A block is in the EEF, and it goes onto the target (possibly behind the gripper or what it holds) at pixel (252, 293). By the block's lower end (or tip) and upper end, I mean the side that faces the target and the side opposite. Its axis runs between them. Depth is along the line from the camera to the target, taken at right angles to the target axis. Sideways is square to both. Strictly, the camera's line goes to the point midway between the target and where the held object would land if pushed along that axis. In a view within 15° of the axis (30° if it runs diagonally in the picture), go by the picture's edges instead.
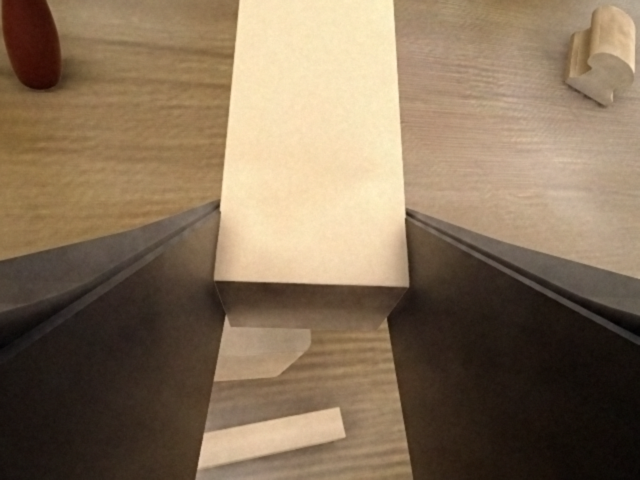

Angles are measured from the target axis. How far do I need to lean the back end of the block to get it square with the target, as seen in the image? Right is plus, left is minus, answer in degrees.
11°

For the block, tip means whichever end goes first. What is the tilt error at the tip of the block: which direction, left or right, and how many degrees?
Right, 11°

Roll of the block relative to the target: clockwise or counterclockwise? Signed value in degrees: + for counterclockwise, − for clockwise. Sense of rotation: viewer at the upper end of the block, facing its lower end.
-7

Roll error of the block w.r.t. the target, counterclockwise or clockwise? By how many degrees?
7 deg clockwise

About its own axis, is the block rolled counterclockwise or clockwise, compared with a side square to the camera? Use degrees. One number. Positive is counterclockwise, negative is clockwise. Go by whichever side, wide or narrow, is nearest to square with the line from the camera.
4

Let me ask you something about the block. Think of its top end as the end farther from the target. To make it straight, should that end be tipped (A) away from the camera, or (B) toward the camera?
A

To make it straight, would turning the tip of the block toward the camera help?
Yes

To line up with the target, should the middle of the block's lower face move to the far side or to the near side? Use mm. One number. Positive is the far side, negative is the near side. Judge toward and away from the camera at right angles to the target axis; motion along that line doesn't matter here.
-16

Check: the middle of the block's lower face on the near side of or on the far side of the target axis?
Far side
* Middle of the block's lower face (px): (307, 190)
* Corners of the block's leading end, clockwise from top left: (249, 74), (369, 80), (377, 331), (230, 327)
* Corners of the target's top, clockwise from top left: (192, 235), (300, 238), (314, 352), (195, 357)
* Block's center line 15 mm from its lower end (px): (311, 153)
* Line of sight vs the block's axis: 28 deg
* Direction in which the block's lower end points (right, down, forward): [-0.07, 0.39, 0.92]
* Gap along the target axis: 26 mm
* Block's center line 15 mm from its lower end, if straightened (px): (329, 151)
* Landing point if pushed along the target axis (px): (278, 241)
